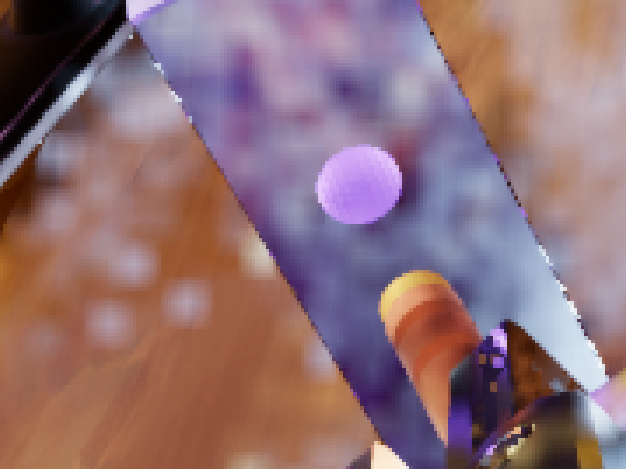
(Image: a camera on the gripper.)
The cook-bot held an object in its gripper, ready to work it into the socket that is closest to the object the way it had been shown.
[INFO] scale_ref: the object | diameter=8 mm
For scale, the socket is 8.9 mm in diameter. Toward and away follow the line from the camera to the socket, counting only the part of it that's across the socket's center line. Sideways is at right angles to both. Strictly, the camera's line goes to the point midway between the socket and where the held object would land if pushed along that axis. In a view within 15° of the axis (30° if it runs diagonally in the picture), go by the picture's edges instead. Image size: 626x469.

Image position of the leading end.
(414, 301)
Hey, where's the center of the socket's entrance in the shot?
(359, 185)
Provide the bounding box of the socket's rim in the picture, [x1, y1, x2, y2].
[317, 146, 401, 223]
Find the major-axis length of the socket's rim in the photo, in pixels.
85
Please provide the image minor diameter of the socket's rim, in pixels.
76
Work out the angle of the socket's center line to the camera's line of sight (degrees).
25.9
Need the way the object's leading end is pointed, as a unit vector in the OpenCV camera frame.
[-0.24, -0.52, 0.82]
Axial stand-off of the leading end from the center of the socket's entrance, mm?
13.6 mm
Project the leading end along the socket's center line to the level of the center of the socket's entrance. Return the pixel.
(390, 242)
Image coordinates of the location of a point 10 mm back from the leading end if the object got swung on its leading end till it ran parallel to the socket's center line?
(435, 349)
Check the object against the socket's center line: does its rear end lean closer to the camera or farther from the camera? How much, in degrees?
7.2 degrees farther
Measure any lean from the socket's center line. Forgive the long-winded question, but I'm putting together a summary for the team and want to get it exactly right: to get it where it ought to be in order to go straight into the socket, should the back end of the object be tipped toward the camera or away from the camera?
Toward
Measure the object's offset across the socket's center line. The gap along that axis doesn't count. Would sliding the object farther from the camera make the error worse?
Yes
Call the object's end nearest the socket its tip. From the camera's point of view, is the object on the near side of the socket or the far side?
The far side.
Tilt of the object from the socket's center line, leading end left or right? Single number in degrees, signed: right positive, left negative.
-3.9
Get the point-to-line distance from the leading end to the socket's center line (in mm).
7.7
